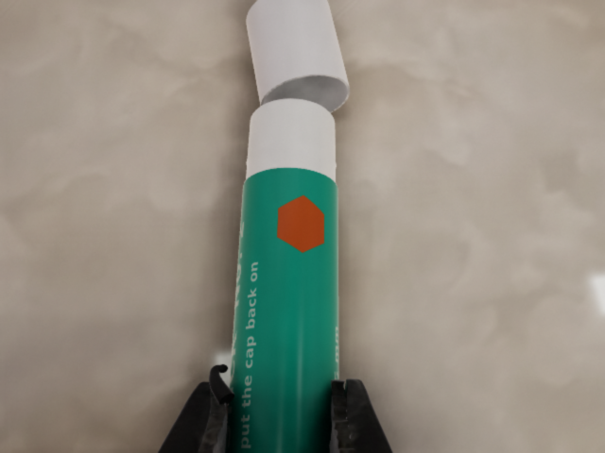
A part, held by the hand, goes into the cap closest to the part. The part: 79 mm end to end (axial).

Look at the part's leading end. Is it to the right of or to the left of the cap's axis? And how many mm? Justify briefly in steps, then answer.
Leading end at (292, 122), cap at (305, 100)
Gap along the axis ≈ 4.8 mm
Pushed straight in, it lands at (288, 102)
Its miss has a component of 17.1 px to the left
Scale that way ≈ 4.68 px/mm
Offset = 17.1 / 4.68 = 3.7 mm
Answer: 3.7 mm left
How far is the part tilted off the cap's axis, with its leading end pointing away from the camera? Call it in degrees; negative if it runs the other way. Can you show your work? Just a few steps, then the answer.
If it were straight, the part would be seen about 63° from end-on
It's seen about 57° from end-on
Its rear end leans 63 - 57 = 6° nearer to the camera, so its leading end points further from the camera
Answer: 6
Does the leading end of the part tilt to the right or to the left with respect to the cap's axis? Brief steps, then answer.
Leading end at (292, 122)
50 mm back along its center line: (285, 362)
If it were straight, that would be at (340, 360)
The difference has a component of 52.6 px to the left
At about 5.51 px/mm, that's 52.6 / 5.51 = 9.5 mm
Its rear end leans asin(9.5 / 50) = 11° that way, so its leading end points to the right
Answer: right
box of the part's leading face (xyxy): [250, 97, 334, 144]
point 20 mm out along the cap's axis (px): (323, 185)
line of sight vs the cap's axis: 61°
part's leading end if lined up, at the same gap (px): (309, 119)
